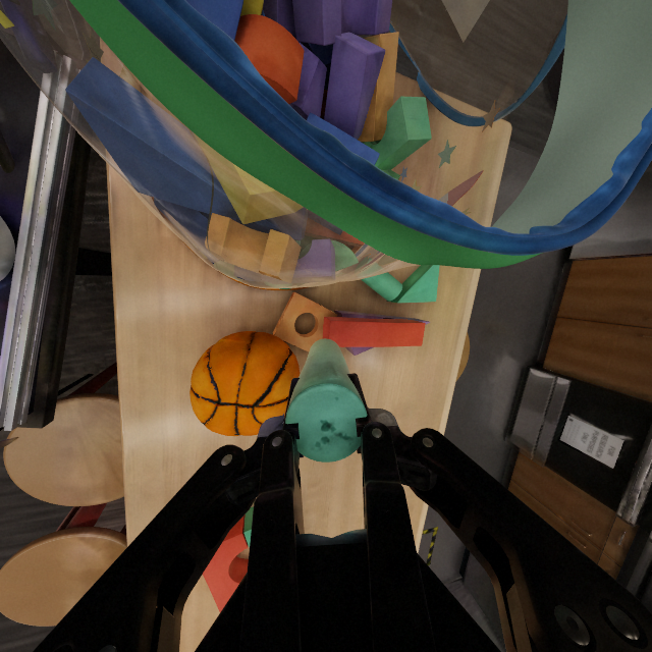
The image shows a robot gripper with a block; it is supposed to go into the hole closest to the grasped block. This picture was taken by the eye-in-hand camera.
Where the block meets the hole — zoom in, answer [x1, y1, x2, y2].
[250, 280, 410, 440]
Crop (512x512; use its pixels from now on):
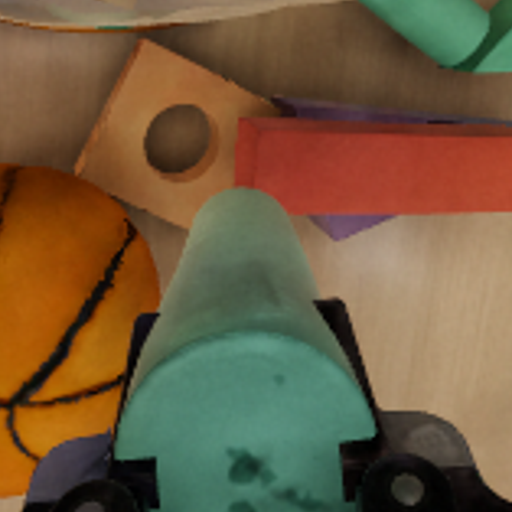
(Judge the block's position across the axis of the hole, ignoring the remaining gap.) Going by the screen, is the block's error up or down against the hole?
The error is down on the screen.
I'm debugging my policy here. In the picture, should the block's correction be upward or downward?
Upward
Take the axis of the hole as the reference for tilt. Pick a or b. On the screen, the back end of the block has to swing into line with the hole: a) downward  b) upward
a
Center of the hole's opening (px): (183, 144)
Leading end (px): (242, 237)
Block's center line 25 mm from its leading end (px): (242, 253)
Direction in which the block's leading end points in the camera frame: [0.00, -0.07, 1.00]
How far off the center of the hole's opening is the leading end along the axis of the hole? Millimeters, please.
Can't tell exactly at this size: roughly 67 to 102 mm. A closer look would help.
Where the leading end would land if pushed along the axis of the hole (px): (191, 177)
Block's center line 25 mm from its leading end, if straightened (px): (262, 261)
